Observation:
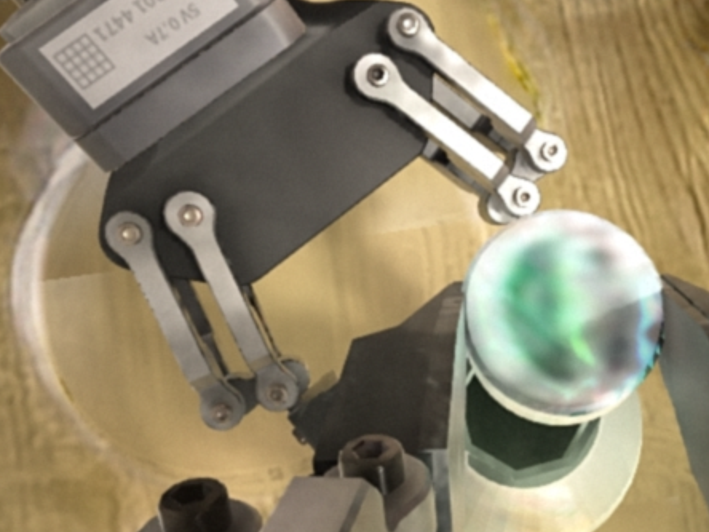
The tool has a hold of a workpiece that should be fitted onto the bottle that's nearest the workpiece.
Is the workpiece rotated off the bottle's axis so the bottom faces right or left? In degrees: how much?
1 degree right

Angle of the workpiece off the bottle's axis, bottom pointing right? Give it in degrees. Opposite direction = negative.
1

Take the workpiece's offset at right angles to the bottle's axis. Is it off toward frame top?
Yes

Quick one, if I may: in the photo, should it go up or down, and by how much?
Down, 11.2 mm

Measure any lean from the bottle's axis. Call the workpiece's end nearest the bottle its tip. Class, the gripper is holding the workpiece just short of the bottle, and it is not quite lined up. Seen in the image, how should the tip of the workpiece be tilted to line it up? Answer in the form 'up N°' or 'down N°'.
up 3°

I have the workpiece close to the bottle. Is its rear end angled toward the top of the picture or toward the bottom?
Top

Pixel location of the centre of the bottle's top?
[526, 401]

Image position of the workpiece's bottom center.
[557, 329]

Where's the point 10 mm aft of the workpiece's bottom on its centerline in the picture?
[562, 315]

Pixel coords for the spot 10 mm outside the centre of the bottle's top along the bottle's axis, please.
[529, 397]

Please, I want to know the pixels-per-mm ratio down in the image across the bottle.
6.2

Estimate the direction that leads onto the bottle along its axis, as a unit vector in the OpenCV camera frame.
[-0.03, 0.15, 0.99]

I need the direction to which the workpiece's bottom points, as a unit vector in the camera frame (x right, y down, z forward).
[0.00, 0.21, 0.98]

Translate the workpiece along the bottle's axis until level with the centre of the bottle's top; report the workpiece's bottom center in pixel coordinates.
[555, 333]

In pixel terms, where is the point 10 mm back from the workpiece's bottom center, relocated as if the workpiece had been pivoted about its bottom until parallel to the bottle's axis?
[564, 319]
